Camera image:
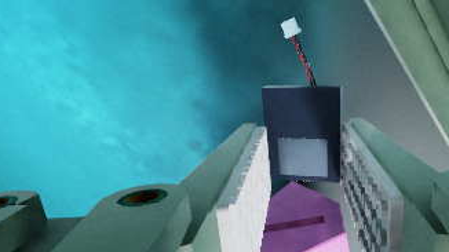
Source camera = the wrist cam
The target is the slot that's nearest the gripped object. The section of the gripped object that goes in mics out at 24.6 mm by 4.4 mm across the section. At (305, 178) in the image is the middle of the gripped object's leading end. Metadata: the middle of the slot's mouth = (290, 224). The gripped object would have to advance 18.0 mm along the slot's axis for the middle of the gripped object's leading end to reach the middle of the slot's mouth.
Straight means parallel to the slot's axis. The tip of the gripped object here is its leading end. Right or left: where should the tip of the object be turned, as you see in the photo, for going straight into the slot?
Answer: right
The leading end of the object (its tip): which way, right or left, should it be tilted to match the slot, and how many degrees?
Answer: Right, 9°
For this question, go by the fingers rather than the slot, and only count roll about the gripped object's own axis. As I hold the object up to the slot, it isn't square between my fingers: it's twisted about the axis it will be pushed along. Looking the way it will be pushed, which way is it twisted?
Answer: Clockwise
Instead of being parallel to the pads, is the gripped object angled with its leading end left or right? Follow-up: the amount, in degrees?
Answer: 0°
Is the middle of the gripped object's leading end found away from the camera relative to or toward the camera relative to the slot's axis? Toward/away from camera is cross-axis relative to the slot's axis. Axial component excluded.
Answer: toward
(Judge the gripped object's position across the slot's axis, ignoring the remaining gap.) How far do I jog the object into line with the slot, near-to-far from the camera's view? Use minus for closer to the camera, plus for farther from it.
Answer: +3.0 mm
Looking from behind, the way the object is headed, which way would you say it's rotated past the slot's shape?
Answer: Clockwise.
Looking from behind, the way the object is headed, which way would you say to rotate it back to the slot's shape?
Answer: Counterclockwise.
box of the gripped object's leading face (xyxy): [268, 174, 342, 183]
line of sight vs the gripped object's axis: 68°
